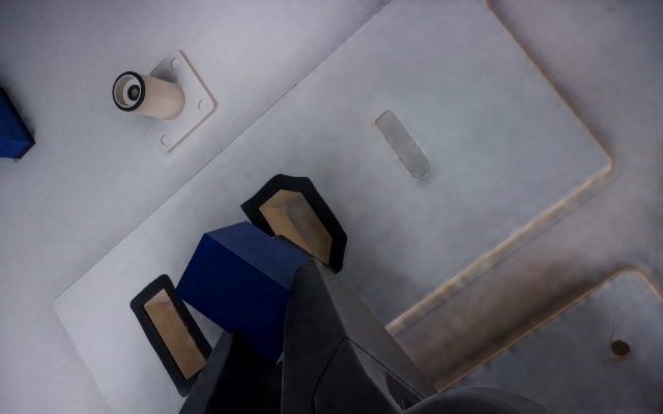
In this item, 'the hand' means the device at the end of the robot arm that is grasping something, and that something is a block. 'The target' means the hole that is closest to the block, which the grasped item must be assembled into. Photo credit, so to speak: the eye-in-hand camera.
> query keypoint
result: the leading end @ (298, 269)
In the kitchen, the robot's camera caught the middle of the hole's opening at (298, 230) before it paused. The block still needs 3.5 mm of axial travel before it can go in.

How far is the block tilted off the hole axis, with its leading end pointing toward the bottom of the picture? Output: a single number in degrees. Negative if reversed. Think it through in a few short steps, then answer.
Leading end at (298, 269)
20 mm back along its center line: (256, 290)
If it were straight, that would be at (247, 276)
The difference has a component of 14.6 px toward the bottom of the picture
At about 5.93 px/mm, that's 14.6 / 5.93 = 2.5 mm
Its tail end leans asin(2.5 / 20) = 7° that way, so its leading end points toward the top of the picture
Answer: -7

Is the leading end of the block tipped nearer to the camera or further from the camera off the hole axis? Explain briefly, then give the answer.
Leading end at (298, 269)
20 mm back along its center line: (256, 290)
If it were straight, that would be at (247, 276)
The difference has a component of 6.6 px nearer to the camera
At about 5.19 px/mm, that's 6.6 / 5.19 = 1.3 mm
Its tail end leans asin(1.3 / 20) = 4° that way, so its leading end points further from the camera
Answer: further

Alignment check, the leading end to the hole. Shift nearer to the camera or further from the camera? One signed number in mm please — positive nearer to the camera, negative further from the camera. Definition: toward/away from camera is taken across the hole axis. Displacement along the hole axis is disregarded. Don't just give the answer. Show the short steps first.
Leading end at (298, 269), hole at (298, 230)
Gap along the axis ≈ 3.5 mm
Pushed straight in, it lands at (306, 267)
Its miss has a component of 4.7 px nearer to the camera
Scale that way ≈ 4.55 px/mm
Offset = 4.7 / 4.55 = 1.0 mm
Answer: -1.0

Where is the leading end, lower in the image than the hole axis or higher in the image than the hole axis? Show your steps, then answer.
Leading end at (298, 269), hole at (298, 230)
Gap along the axis ≈ 3.5 mm
Pushed straight in, it lands at (306, 267)
Its miss has a component of 38.3 px toward the bottom of the picture
Scale that way ≈ 5.04 px/mm
Offset = 38.3 / 5.04 = 7.6 mm
Answer: lower

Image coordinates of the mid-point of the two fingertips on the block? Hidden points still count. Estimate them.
(289, 311)

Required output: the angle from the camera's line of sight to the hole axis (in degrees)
26

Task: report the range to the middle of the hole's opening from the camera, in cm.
15.0 cm
